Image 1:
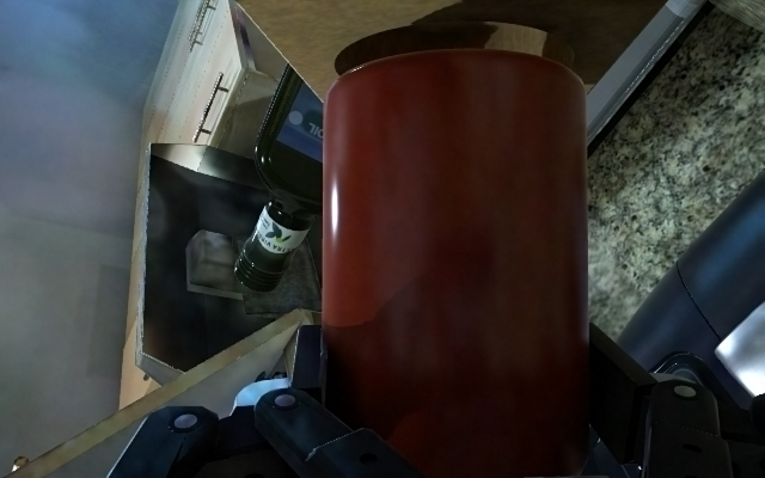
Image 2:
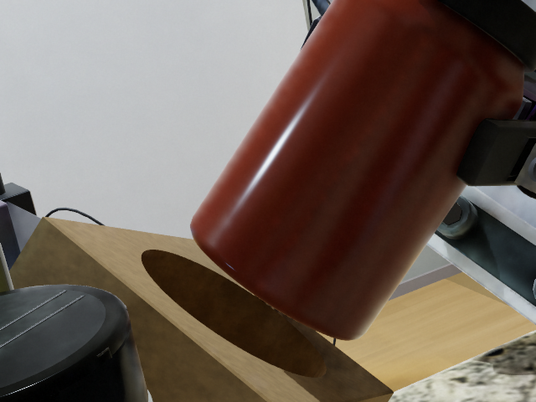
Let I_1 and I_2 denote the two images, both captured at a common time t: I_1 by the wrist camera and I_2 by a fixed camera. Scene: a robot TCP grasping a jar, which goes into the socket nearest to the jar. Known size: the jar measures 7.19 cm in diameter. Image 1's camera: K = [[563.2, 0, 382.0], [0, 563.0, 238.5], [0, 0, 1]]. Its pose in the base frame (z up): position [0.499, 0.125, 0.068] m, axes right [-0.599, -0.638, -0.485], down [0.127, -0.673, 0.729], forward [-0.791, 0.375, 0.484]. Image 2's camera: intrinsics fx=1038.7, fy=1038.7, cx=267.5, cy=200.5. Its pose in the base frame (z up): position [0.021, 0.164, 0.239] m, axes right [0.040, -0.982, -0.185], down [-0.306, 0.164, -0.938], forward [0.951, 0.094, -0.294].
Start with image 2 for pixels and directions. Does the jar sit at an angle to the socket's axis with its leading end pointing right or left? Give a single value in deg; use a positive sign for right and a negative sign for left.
0
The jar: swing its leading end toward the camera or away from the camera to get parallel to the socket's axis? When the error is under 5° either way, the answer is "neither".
neither
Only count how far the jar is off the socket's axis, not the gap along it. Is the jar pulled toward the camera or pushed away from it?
pushed
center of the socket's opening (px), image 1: (451, 68)
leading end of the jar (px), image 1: (451, 89)
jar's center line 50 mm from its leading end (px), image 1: (451, 266)
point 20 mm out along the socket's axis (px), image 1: (451, 132)
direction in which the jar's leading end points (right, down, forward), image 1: [0.00, -1.00, 0.03]
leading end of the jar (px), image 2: (272, 284)
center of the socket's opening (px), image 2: (234, 311)
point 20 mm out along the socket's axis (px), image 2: (267, 261)
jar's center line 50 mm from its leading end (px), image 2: (351, 164)
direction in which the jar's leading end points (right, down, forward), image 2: [-0.55, 0.83, 0.13]
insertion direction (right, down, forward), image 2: [-0.54, 0.83, 0.13]
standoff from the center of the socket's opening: 1.14 cm
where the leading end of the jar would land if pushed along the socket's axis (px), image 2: (254, 311)
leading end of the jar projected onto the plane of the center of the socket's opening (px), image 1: (451, 50)
